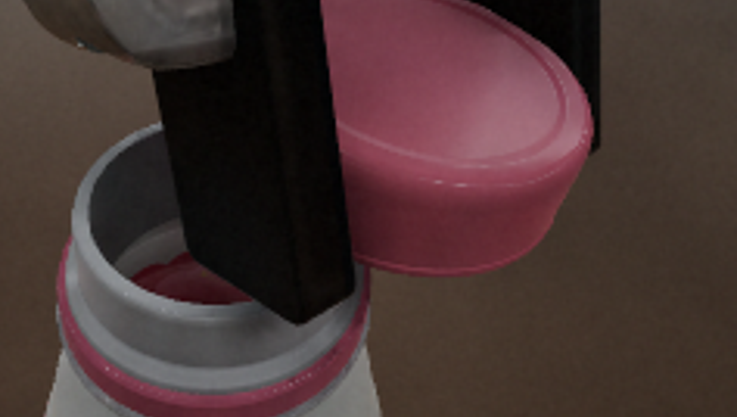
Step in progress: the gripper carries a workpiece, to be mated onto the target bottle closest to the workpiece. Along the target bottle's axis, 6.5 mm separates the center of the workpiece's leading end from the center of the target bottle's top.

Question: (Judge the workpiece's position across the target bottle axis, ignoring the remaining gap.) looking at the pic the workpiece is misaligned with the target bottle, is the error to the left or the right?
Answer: to the right
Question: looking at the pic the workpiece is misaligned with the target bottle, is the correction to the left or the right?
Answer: to the left
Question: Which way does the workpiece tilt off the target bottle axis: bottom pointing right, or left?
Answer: left
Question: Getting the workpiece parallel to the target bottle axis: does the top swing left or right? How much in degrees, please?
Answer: left, 6°
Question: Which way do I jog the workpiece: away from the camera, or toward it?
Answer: toward
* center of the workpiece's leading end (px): (390, 141)
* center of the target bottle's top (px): (218, 198)
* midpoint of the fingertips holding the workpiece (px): (406, 213)
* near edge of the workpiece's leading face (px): (395, 274)
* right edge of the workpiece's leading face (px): (552, 172)
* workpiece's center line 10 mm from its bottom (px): (413, 76)
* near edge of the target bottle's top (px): (187, 319)
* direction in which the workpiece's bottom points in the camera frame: [-0.15, 0.78, 0.60]
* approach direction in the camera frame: [-0.06, 0.81, 0.58]
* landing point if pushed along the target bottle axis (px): (382, 180)
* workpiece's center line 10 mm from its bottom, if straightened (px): (404, 74)
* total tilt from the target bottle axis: 6°
